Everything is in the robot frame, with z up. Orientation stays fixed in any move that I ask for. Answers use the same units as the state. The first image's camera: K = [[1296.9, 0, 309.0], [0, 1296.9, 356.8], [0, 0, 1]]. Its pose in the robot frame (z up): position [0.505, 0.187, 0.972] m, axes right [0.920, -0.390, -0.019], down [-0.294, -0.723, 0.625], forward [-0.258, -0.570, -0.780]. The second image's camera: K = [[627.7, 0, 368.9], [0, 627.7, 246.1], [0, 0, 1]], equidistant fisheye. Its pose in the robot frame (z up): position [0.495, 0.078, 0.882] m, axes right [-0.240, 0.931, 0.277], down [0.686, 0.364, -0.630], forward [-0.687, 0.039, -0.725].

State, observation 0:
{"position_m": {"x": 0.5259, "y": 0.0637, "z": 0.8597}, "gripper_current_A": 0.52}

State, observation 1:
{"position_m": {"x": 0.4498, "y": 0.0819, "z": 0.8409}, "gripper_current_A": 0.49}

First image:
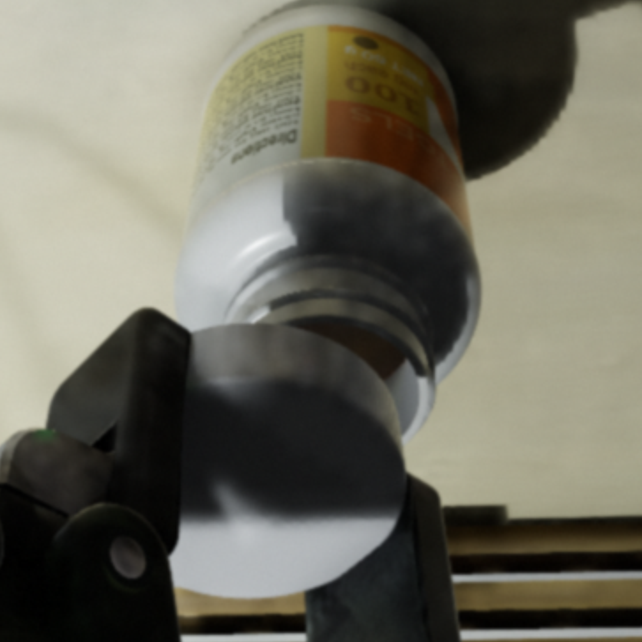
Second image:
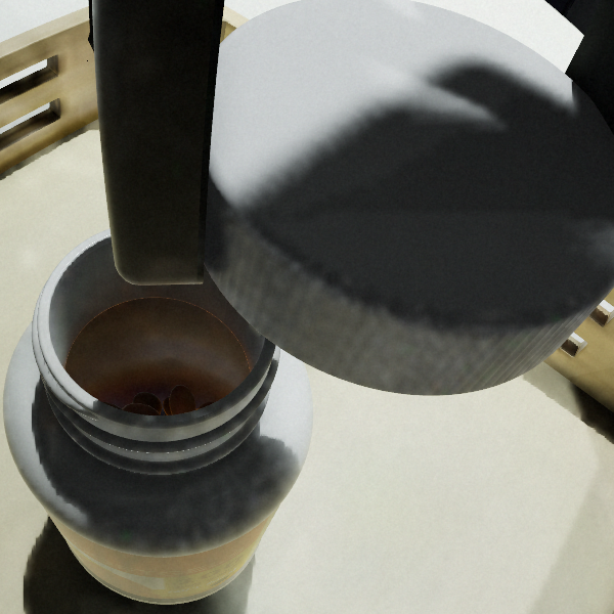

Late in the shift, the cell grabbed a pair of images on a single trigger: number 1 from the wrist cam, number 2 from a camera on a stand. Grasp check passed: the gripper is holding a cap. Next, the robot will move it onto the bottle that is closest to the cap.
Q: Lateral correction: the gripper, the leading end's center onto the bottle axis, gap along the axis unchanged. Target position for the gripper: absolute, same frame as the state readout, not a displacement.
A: {"x": 0.4503, "y": 0.0571, "z": 0.8409}
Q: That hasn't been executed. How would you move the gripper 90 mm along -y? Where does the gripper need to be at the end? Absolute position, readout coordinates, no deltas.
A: {"x": 0.4498, "y": -0.0081, "z": 0.8409}
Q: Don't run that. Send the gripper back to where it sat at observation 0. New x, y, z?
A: {"x": 0.5259, "y": 0.0637, "z": 0.8597}
